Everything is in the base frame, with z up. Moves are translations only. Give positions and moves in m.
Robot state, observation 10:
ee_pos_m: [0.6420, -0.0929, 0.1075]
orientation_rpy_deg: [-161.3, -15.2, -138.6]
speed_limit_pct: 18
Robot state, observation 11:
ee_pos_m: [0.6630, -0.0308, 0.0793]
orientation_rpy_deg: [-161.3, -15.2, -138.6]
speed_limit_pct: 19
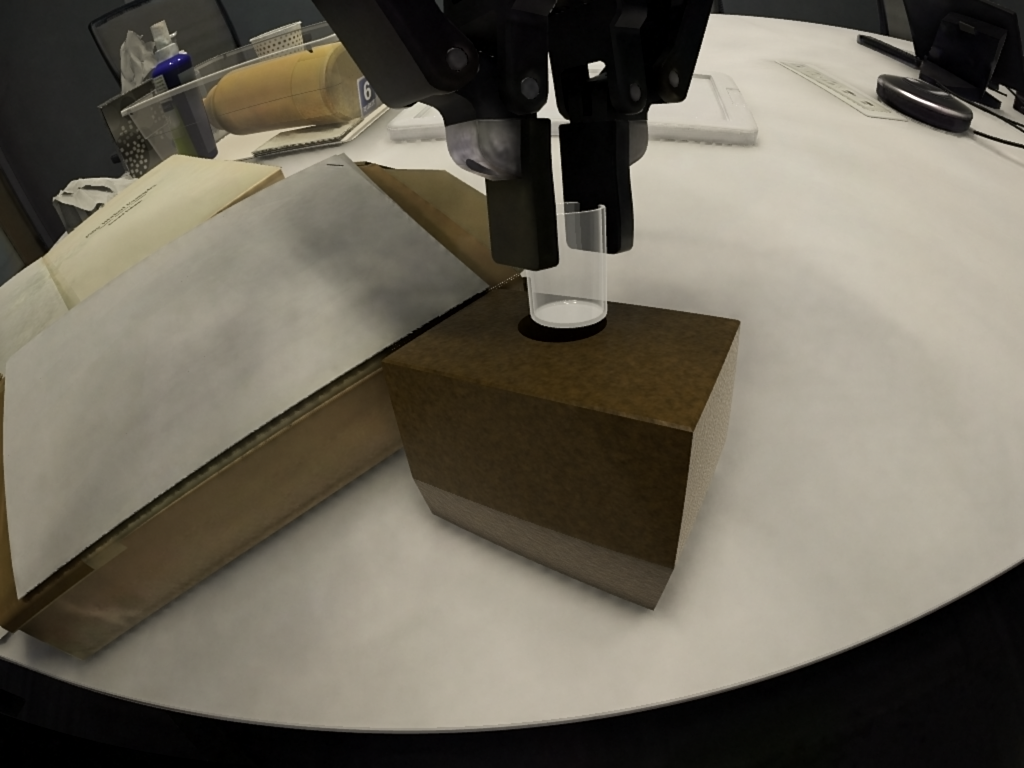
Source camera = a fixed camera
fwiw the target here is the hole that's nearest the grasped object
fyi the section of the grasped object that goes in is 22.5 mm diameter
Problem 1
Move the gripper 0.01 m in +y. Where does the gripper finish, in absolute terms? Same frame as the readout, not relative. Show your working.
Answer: Now at [0.6630, -0.0308, 0.0793]
Move by [0.0000, 0.0100, 0.0000]
x: 0.6630 + 0.0000 = 0.6630
y: -0.0308 + 0.0100 = -0.0208
z: 0.0793 + 0.0000 = 0.0793
So: [0.6630, -0.0208, 0.0793]

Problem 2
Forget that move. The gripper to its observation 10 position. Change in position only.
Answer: [-0.0210, -0.0621, 0.0282]
